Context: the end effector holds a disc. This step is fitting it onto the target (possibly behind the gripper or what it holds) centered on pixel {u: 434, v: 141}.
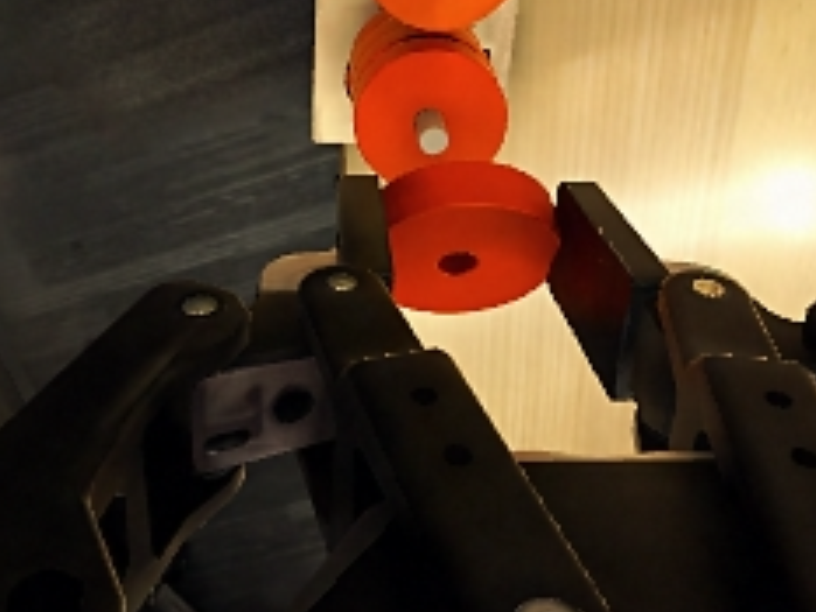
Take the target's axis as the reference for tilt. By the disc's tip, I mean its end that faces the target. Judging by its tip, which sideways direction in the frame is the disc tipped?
Right
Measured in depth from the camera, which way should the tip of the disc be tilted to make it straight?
Away from the camera
